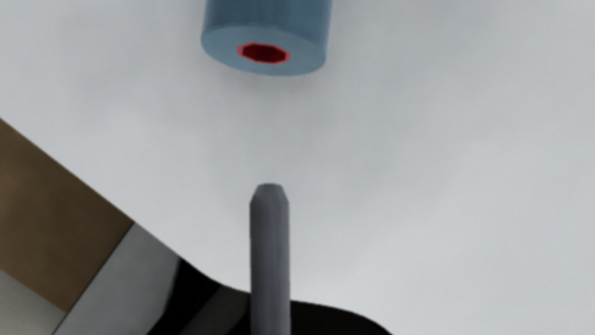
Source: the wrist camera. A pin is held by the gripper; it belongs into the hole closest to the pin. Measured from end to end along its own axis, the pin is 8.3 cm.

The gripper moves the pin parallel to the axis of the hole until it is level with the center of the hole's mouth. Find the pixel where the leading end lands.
(284, 56)
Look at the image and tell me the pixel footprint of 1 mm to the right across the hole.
5.0
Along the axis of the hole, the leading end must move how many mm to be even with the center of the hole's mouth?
25.4 mm
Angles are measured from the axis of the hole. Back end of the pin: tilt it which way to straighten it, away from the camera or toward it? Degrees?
Away from the camera, 5°
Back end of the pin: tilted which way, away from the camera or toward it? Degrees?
Toward the camera, 5°
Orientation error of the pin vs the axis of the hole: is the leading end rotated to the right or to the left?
Left
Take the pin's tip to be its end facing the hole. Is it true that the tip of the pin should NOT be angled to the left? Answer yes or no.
yes
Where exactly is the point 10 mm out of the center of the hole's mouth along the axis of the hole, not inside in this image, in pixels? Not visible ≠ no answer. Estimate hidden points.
(257, 105)
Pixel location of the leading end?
(269, 185)
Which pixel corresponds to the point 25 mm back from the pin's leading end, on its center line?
(270, 308)
